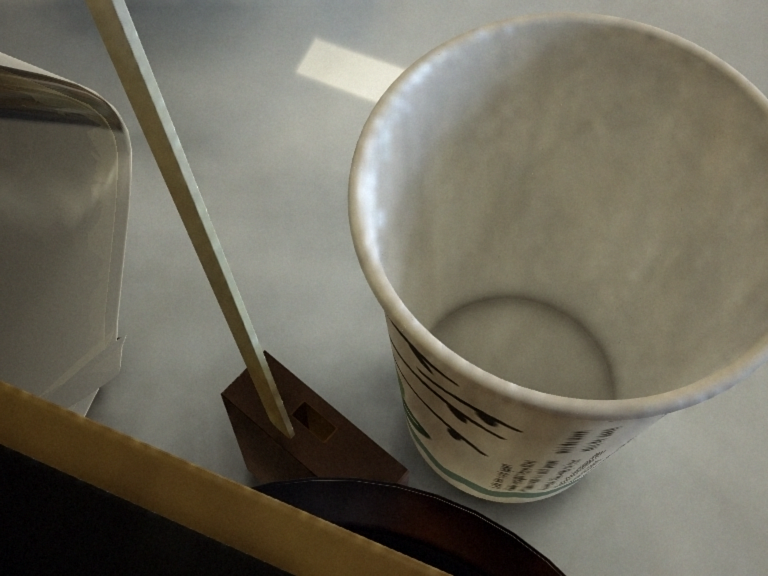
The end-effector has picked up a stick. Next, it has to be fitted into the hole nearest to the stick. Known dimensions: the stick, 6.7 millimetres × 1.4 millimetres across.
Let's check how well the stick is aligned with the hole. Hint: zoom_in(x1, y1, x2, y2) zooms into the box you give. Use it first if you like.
zoom_in(210, 350, 370, 510)
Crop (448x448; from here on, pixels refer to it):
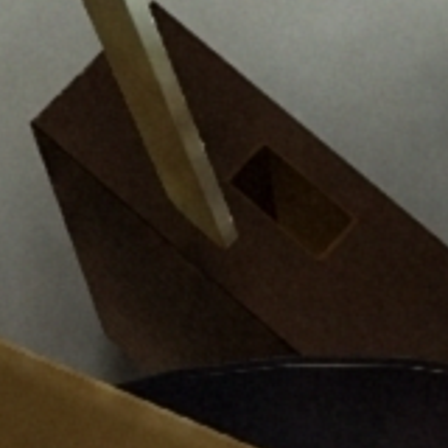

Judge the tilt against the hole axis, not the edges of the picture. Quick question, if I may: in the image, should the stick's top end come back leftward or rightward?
It should come back 4° rightward.

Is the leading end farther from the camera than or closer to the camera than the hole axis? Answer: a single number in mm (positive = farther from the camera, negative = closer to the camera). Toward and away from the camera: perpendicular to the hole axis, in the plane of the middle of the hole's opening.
-1.5

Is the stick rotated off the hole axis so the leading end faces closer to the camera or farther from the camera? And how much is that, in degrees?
3 deg closer

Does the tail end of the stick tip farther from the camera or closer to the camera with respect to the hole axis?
Farther

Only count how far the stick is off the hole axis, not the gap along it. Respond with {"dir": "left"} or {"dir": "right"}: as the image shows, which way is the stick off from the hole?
{"dir": "left"}

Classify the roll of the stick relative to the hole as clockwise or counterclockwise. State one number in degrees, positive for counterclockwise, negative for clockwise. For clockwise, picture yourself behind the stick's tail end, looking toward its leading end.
-3
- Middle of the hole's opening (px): (291, 200)
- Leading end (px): (205, 222)
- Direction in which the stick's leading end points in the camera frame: [0.06, 0.47, 0.88]
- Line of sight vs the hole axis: 19 deg
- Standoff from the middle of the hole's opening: 3.1 mm
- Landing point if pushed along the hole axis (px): (208, 235)
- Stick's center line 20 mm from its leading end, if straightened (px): (185, 131)
